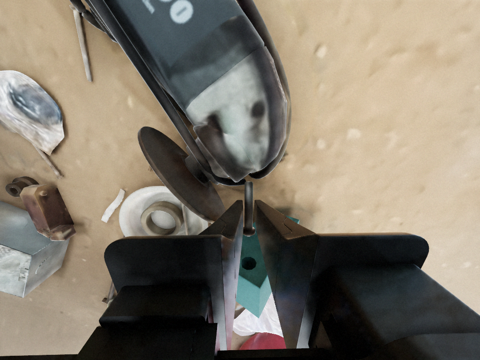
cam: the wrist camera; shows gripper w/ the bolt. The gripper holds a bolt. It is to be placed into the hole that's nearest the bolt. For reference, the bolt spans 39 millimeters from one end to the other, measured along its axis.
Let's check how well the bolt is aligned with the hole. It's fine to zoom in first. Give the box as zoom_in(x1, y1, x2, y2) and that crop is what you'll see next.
zoom_in(180, 170, 310, 300)
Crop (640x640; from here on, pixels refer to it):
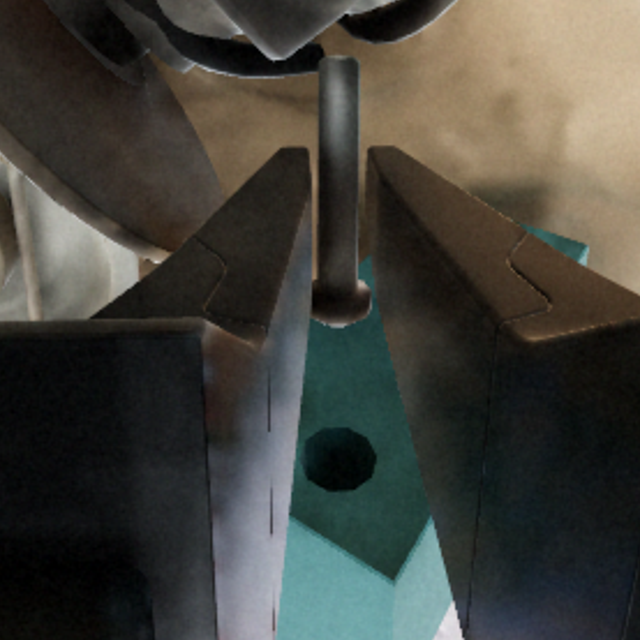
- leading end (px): x=337, y=316
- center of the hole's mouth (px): x=338, y=457
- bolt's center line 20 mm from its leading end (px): x=338, y=186
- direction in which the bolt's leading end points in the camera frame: [0.00, 0.99, 0.14]
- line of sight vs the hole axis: 42°
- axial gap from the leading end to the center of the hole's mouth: 32.1 mm
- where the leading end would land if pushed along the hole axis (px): x=336, y=477
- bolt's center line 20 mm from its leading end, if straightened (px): x=337, y=199

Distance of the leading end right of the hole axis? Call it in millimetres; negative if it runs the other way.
-0.3

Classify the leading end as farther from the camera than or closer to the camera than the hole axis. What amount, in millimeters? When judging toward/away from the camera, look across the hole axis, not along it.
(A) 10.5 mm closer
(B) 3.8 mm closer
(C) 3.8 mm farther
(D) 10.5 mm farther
B

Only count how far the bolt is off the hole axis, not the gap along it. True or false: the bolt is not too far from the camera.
True

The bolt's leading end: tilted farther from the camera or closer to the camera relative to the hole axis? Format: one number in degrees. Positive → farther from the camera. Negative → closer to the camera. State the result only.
-12

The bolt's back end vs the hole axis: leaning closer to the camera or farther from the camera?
farther
